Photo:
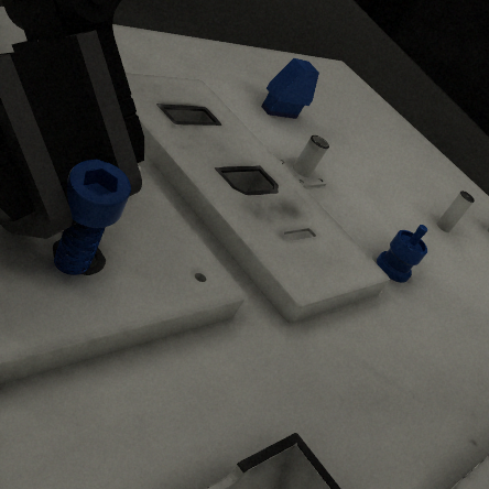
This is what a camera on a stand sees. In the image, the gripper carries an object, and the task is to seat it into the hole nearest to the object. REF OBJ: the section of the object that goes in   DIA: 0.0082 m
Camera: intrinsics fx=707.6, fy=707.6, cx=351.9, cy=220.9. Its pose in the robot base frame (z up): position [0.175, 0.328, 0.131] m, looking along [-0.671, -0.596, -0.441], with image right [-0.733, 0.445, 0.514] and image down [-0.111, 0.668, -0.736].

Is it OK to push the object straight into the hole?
No. Swing the object's rear end 3 degrees right and 12 degrees away from the camera, pivoting on its leading end. Shift the object 0.9 mm right and 4.6 mm away from the camera. Then slide it straight in.

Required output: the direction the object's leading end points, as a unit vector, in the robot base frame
[-0.14, -0.16, -0.98]

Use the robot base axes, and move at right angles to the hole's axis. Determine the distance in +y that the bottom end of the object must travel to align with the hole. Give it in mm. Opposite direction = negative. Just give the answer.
-3.6

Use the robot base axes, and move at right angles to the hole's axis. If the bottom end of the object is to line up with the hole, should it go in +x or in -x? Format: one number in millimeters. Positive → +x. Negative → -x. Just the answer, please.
-2.9

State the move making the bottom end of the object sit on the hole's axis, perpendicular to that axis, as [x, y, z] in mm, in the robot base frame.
[-2.9, -3.6, 0.0]

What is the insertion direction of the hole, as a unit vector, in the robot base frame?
[0.00, 0.00, -1.00]
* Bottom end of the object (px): [72, 261]
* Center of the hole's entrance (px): [79, 255]
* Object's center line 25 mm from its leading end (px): [98, 191]
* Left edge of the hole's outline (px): [61, 248]
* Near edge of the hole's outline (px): [74, 266]
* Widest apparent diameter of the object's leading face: 37 px
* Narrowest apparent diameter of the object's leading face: 27 px
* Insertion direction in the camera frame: [-0.51, 0.74, 0.44]
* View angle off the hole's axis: 51 degrees
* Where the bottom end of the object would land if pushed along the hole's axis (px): [70, 265]
